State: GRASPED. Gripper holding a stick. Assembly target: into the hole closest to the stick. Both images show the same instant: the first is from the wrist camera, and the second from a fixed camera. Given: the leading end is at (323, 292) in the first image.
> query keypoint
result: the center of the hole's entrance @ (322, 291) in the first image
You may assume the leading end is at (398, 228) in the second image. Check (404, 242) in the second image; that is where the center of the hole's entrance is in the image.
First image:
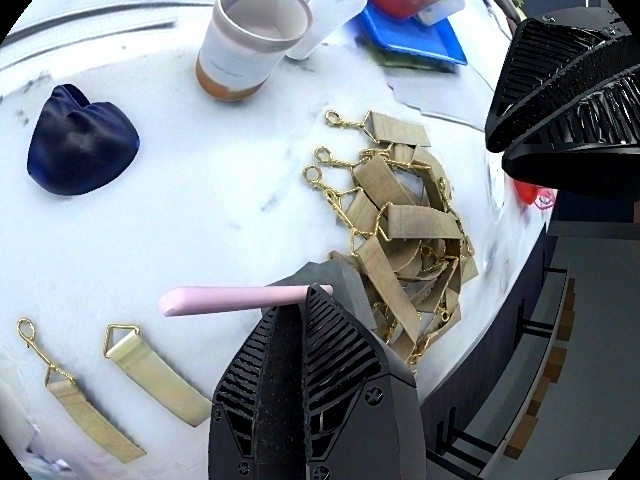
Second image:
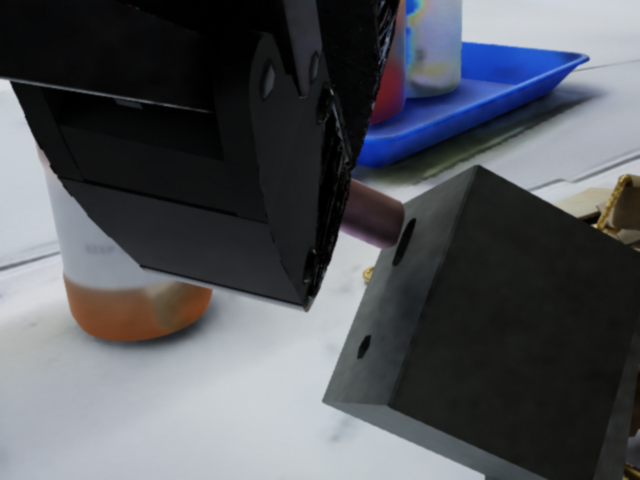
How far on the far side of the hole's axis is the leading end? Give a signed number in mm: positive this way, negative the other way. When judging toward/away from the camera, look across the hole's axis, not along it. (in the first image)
-2.4

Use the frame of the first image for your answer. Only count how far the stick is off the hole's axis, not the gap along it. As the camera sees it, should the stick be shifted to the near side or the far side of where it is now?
the far side

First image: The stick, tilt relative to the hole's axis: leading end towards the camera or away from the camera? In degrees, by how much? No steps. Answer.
0 degrees

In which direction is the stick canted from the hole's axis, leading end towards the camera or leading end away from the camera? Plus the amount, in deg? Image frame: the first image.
0 degrees
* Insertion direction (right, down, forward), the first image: [0.38, 0.30, 0.88]
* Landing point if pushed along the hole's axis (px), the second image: (409, 233)
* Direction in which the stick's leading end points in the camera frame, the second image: [0.86, 0.37, 0.35]
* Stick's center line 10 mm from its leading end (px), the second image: (361, 211)
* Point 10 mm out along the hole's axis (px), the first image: (314, 289)
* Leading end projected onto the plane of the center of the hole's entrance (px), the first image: (326, 293)
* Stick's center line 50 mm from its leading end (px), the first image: (262, 298)
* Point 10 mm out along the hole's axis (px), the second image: (366, 223)

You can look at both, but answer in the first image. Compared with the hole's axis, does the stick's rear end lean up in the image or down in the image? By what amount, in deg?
Down, 9 degrees

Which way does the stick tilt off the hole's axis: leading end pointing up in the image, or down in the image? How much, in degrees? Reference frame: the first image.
Up, 9 degrees

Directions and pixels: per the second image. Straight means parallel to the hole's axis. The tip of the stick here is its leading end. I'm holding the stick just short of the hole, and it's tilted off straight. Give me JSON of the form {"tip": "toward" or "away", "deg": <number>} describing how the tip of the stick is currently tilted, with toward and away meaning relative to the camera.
{"tip": "away", "deg": 9}
